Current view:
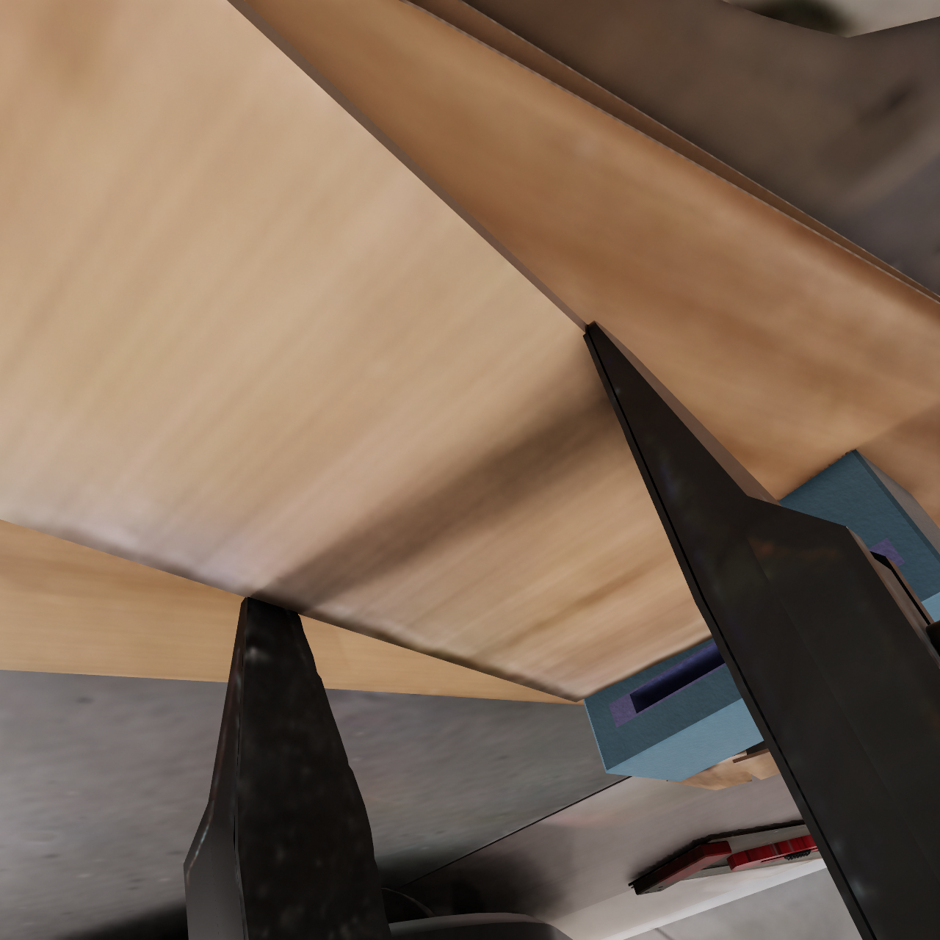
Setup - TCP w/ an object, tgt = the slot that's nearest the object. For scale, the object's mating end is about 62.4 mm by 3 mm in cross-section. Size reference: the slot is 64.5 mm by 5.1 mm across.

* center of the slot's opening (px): [737, 643]
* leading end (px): [695, 638]
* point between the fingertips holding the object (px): [402, 467]
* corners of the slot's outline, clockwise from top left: [629, 694], [857, 558], [871, 578], [636, 713]
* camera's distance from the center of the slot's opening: 17.5 cm
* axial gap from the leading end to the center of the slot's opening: 24.2 mm
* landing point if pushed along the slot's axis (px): [755, 658]
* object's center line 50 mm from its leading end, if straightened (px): [523, 581]
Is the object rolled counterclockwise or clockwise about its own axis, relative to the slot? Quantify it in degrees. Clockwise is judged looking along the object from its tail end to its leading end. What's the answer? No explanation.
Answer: clockwise, 3 degrees
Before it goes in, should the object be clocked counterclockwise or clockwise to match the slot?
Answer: counterclockwise
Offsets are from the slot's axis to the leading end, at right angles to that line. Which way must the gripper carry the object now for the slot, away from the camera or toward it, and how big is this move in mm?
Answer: Away from the camera, 5.2 mm.
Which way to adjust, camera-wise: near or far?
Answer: Far.
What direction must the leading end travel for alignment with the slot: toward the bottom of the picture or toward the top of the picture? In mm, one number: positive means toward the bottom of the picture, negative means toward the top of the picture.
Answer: -2.0
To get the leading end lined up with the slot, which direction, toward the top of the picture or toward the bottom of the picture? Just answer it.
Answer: up
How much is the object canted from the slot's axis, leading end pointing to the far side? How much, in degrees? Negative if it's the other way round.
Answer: +5
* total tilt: 7 degrees
